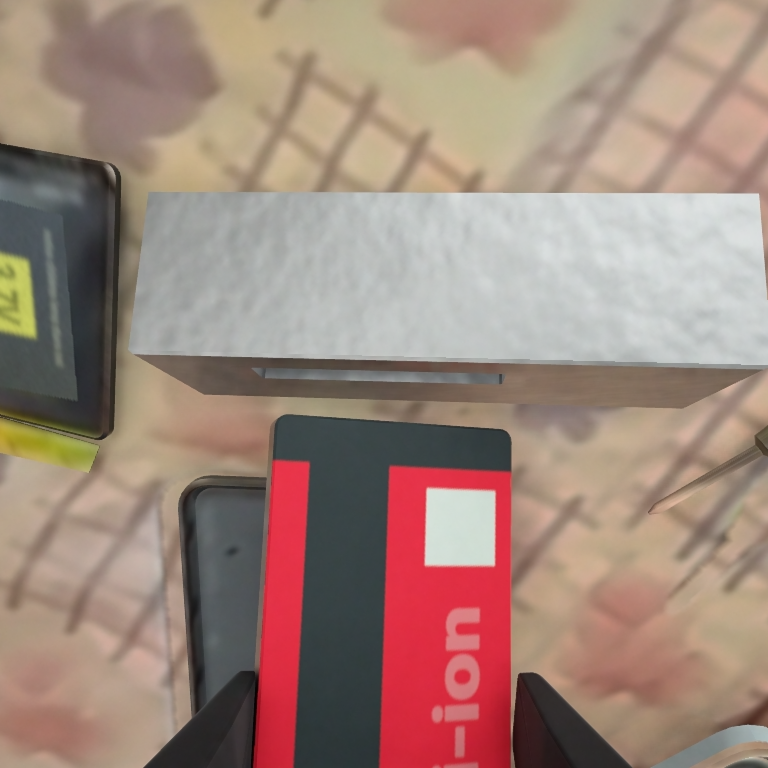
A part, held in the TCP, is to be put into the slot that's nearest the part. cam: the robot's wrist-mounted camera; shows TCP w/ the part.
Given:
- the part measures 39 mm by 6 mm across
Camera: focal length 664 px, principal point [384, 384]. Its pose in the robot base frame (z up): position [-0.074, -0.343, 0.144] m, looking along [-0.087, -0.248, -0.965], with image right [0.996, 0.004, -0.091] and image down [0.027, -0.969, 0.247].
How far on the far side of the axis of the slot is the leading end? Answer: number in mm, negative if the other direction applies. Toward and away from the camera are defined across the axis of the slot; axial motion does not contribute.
-0.8
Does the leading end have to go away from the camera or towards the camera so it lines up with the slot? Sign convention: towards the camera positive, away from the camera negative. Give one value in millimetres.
-0.8
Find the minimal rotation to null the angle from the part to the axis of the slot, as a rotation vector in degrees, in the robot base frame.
[-2, 0, 0]
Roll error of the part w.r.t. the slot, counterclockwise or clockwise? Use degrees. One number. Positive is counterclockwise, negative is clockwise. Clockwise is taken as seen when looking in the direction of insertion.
-22
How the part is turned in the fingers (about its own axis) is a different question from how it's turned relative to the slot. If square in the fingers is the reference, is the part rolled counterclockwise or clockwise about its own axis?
Clockwise
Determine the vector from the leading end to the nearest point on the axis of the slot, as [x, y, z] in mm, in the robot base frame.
[-3.0, -0.3, -0.5]
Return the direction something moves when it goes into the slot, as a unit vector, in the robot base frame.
[0.00, 0.90, -0.45]
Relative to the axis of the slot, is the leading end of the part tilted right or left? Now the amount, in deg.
Left, 1°
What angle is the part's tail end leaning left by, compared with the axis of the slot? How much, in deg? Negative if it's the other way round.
-1
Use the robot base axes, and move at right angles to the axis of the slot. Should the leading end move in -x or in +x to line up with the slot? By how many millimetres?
-x, 3.0 mm
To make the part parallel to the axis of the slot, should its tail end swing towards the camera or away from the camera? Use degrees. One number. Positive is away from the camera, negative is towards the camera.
-2
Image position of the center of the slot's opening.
[378, 376]
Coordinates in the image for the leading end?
[394, 423]
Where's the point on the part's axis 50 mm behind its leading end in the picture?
[383, 759]
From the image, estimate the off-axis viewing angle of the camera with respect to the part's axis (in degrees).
84°
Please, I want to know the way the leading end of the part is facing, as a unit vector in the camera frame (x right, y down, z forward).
[0.03, -0.99, 0.17]
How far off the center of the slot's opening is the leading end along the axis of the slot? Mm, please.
7.8 mm
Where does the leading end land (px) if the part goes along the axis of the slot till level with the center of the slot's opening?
[396, 375]
